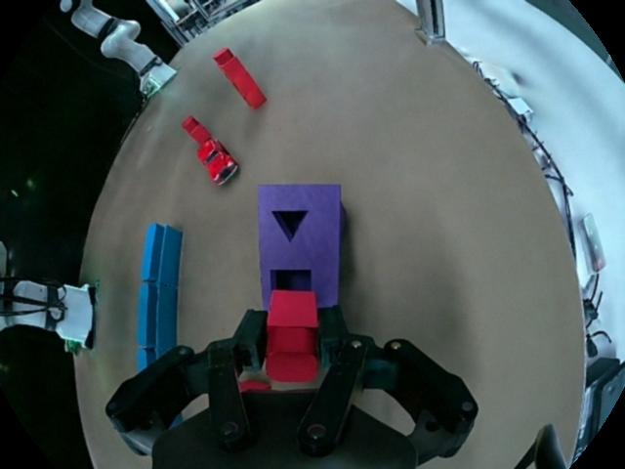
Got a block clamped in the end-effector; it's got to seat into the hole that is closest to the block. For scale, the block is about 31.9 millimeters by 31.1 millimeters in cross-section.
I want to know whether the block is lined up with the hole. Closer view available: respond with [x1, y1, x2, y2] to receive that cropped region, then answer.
[200, 230, 380, 410]
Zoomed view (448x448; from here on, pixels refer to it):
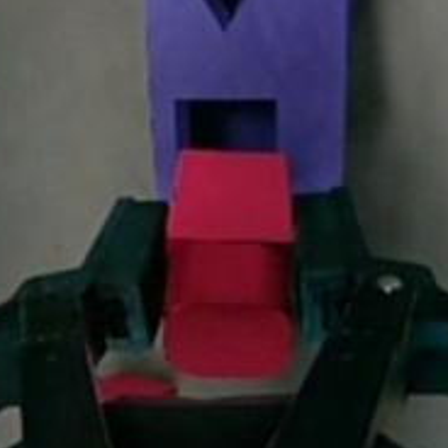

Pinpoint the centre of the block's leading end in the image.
(232, 194)

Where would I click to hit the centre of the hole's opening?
(227, 148)

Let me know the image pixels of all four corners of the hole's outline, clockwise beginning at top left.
(174, 99), (277, 99), (278, 194), (179, 193)

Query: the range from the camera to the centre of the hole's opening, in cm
19.4 cm

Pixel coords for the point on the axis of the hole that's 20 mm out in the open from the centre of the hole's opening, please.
(223, 174)

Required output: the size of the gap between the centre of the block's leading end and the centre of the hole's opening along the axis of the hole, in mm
14.8

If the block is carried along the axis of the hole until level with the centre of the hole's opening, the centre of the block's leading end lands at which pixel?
(234, 174)

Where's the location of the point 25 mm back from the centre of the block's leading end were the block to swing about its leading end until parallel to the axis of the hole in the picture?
(228, 235)

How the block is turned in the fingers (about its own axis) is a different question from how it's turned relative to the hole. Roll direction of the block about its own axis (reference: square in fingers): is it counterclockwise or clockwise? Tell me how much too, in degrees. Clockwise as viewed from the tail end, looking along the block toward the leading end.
7 deg clockwise

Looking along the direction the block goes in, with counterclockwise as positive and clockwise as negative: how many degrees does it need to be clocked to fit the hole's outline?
3°

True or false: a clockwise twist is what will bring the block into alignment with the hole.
False

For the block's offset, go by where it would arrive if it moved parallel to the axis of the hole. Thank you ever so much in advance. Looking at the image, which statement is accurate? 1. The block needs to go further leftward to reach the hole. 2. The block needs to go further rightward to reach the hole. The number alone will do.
1

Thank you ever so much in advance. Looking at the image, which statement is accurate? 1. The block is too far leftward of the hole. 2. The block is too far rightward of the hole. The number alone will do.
2

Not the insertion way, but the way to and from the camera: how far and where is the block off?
8.8 mm too far from the camera

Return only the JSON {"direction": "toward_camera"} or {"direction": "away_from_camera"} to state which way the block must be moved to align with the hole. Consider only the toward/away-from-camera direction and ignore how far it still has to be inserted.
{"direction": "toward_camera"}

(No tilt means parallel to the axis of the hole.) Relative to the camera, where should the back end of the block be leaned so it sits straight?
Toward the camera
